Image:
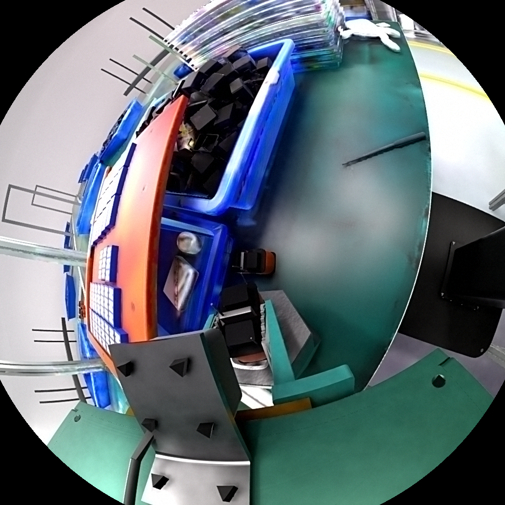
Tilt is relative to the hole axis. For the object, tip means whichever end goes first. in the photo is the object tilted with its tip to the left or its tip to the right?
left
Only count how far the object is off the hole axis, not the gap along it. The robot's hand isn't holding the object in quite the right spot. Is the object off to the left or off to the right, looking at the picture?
It's off to the right.
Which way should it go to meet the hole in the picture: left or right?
Left
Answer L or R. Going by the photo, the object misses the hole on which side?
R
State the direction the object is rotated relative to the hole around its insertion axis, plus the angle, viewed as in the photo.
counterclockwise, 15.1°
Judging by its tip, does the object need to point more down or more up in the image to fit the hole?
down
